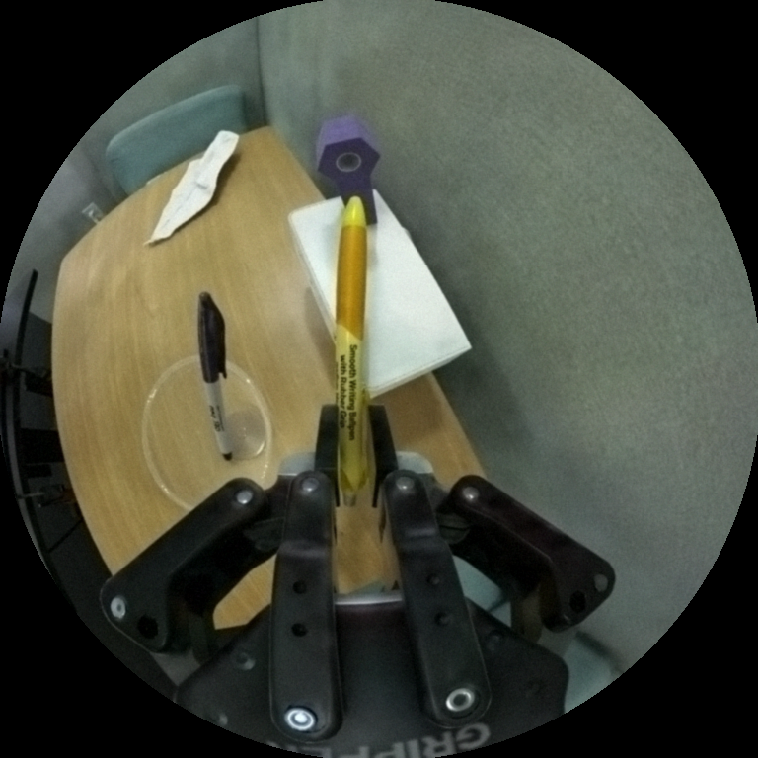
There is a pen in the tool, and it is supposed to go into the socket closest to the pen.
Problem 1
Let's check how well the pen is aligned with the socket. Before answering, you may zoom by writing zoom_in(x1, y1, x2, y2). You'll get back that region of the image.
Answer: zoom_in(250, 130, 430, 310)
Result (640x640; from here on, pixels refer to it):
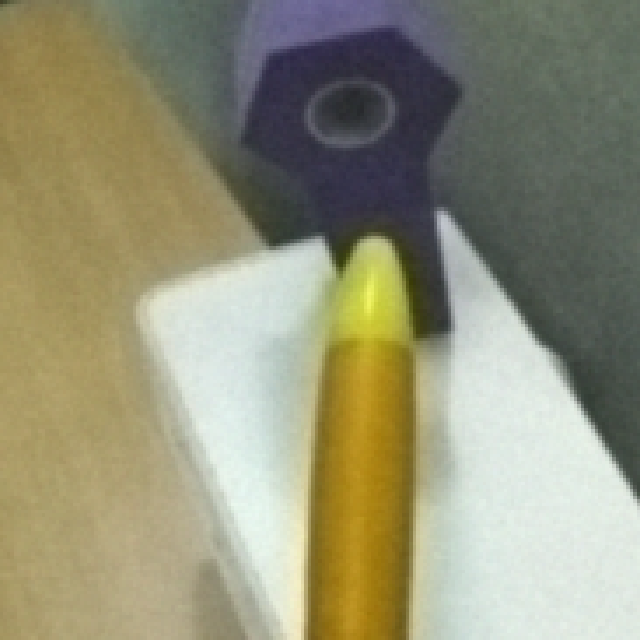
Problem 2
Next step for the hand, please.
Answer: Swing the pen's back end 11 deg right and 16 deg toward the camera, pivoting on its leading end. Then slide it straight in.
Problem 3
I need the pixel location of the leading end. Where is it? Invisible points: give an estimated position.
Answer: (375, 244)
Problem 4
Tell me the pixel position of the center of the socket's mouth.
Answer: (350, 113)
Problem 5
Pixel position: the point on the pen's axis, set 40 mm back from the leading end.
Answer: (362, 547)
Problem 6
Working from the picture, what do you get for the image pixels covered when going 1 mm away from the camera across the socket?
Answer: 5.2
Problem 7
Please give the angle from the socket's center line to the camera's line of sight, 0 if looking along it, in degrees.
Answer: 34 deg
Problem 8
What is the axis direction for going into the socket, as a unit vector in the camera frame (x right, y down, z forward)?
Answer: [-0.16, -0.98, 0.15]
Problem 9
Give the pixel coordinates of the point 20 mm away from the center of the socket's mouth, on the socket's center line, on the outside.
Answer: (364, 192)
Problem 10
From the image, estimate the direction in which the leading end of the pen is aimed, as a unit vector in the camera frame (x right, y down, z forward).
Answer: [0.02, -0.99, -0.14]
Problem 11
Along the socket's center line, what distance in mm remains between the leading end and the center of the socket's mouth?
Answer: 32 mm
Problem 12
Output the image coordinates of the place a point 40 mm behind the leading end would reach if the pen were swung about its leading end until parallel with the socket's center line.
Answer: (420, 501)
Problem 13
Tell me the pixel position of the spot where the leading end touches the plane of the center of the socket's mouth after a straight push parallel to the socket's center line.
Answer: (351, 111)
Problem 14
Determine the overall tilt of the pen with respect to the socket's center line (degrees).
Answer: 20 deg
